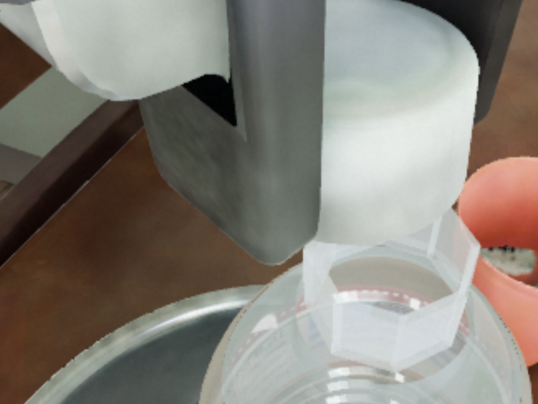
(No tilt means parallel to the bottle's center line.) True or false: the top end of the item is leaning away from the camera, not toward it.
True
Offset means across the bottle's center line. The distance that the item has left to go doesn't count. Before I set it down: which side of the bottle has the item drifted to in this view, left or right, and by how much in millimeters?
Left, 7 millimeters
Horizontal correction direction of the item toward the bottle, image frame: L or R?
R
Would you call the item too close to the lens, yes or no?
No
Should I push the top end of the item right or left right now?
Right
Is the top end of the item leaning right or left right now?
Left
